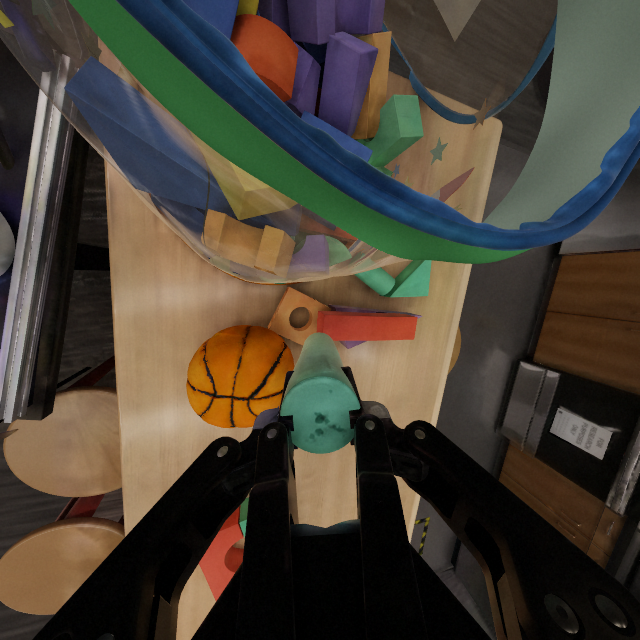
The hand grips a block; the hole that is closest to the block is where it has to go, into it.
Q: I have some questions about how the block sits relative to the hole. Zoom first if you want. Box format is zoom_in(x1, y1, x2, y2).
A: zoom_in(250, 250, 430, 430)
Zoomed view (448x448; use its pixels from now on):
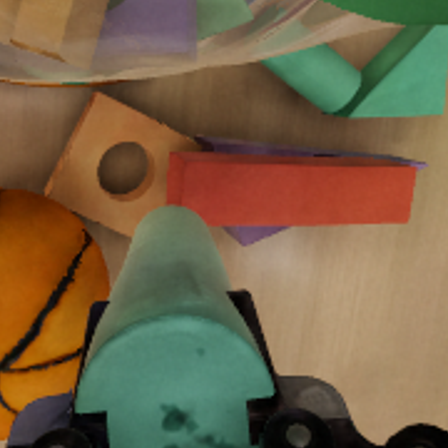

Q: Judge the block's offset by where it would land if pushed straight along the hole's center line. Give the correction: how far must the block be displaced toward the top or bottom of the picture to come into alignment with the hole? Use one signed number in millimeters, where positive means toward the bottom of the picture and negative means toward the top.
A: -16.7 mm

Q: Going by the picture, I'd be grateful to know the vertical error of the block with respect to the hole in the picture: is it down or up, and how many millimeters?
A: Down, 16.7 mm

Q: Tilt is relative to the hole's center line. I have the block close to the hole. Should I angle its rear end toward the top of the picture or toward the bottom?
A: Bottom

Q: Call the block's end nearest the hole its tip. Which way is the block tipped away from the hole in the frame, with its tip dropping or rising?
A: dropping

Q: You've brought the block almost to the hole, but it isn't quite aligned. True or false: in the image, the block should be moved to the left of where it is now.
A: True

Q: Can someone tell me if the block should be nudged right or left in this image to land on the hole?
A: It should be nudged left.

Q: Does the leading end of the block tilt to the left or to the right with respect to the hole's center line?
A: right

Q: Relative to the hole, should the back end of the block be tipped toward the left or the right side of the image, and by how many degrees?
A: Toward the right side, 15 degrees

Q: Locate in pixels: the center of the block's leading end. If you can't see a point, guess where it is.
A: [172, 243]

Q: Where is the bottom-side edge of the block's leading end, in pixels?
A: [172, 282]

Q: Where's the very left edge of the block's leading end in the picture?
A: [133, 245]

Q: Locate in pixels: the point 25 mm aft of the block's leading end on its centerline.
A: [172, 255]

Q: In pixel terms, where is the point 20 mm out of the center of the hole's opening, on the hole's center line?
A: [133, 178]

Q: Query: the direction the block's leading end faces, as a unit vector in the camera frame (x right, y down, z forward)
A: [0.00, -0.07, 1.00]

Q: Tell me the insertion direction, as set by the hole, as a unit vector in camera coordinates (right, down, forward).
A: [-0.27, -0.19, 0.94]

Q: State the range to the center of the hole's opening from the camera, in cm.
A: 34.0 cm

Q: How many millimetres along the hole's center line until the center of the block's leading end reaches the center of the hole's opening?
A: Can't tell exactly from this far: roughly 78 to 113 mm. A closer look would help.

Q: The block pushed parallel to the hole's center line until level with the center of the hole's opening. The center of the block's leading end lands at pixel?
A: [133, 197]
